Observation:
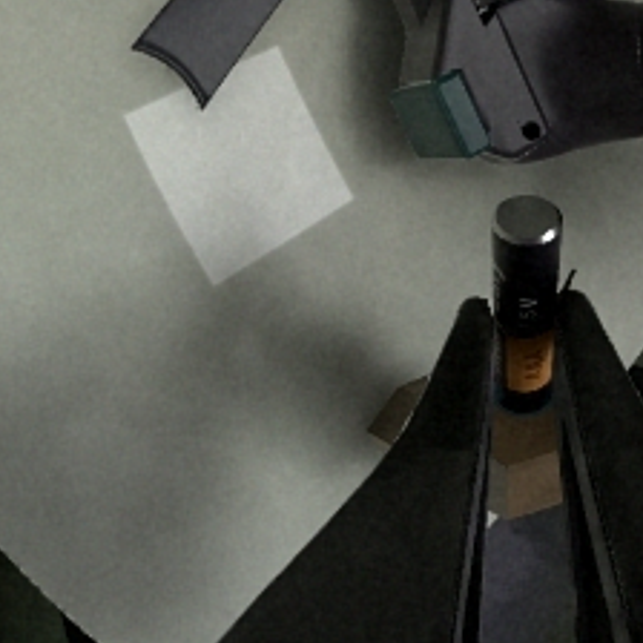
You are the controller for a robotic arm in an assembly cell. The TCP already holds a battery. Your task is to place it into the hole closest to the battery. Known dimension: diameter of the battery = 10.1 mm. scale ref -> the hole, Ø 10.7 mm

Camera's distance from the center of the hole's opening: 12.6 cm
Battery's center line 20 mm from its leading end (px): (524, 318)
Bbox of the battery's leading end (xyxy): [496, 358, 550, 400]
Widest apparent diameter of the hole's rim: 59 px
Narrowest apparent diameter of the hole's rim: 47 px
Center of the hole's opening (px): (523, 389)
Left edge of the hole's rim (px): (493, 387)
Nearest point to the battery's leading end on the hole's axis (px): (523, 385)
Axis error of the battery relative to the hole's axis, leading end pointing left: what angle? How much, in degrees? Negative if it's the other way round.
-0.6
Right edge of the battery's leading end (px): (550, 379)
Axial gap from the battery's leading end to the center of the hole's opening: 1.4 mm
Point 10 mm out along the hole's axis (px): (524, 361)
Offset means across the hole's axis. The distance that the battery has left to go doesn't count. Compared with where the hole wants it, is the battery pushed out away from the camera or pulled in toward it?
Pushed out
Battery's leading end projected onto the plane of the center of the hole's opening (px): (523, 382)
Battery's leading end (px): (523, 378)
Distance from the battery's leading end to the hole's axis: 1.6 mm
